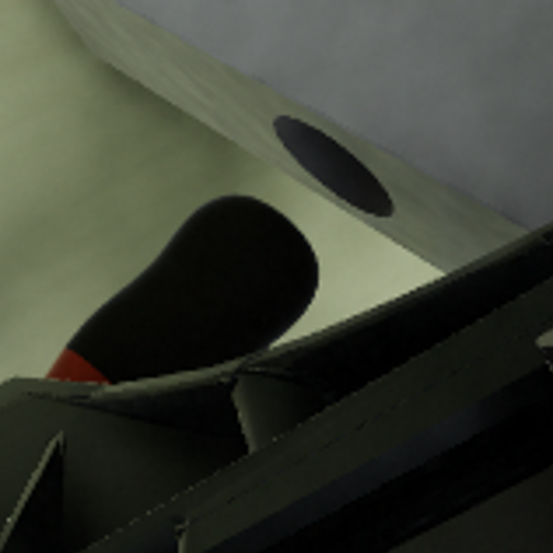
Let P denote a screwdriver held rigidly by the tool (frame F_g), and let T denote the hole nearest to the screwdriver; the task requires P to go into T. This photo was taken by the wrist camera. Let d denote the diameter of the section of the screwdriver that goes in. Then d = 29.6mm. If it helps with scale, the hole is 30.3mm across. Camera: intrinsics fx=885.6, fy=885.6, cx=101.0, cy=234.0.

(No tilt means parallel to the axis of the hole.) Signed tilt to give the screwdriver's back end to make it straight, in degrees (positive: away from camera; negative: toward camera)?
+10.4°
